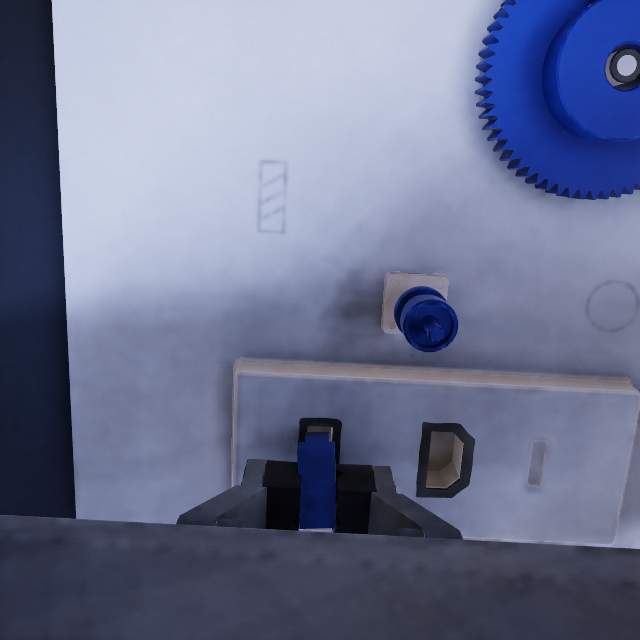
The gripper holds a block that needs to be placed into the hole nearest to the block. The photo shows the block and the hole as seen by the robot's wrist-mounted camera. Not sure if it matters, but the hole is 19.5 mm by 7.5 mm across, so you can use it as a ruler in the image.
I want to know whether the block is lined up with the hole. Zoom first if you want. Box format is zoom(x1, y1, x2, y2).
zoom(240, 390, 390, 540)
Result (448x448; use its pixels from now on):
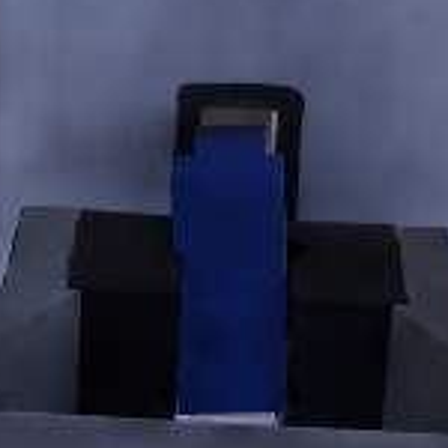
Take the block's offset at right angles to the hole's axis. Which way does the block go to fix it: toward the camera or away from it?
Away from the camera, 1 mm.
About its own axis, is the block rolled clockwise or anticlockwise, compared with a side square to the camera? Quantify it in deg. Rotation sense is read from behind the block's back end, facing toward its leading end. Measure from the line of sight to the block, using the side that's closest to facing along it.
anticlockwise, 2°
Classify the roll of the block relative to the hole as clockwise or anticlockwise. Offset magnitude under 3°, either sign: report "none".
anticlockwise
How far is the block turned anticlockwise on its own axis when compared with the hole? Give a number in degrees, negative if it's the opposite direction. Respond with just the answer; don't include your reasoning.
5
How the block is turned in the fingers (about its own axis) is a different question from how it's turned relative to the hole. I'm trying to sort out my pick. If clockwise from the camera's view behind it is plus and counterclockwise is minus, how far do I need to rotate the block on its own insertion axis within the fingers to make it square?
5°
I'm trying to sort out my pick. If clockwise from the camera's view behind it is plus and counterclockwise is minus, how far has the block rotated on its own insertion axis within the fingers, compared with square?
-5°
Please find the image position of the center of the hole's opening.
(234, 200)
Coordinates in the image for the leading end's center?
(232, 213)
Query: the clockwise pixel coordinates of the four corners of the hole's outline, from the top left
(201, 106), (278, 109), (267, 291), (192, 288)
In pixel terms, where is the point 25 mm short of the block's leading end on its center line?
(232, 357)
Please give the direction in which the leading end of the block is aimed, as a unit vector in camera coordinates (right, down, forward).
[0.00, -0.25, 0.97]
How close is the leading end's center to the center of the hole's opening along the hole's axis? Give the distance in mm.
4 mm
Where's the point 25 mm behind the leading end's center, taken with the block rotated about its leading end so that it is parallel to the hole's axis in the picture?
(231, 354)
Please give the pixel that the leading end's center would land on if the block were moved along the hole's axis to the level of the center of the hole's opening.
(233, 193)
